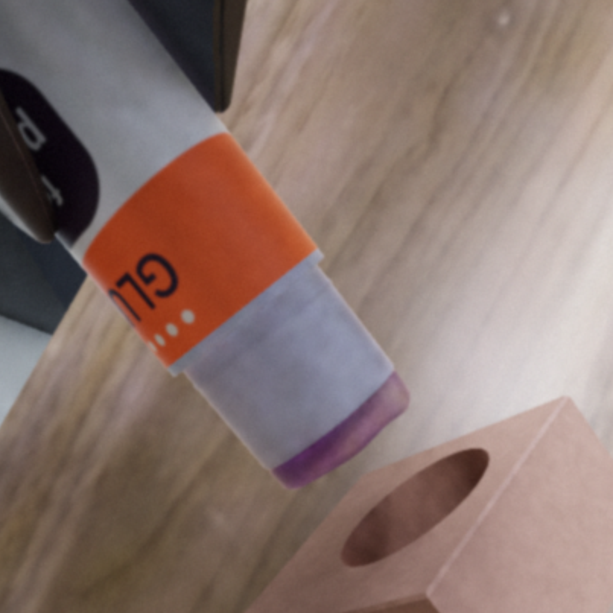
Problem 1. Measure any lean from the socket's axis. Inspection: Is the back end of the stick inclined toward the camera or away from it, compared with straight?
The back end is inclined 3° away from the camera.

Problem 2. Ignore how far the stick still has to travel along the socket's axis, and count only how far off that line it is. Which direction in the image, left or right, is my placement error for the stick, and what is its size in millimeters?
Left, 1.7 mm
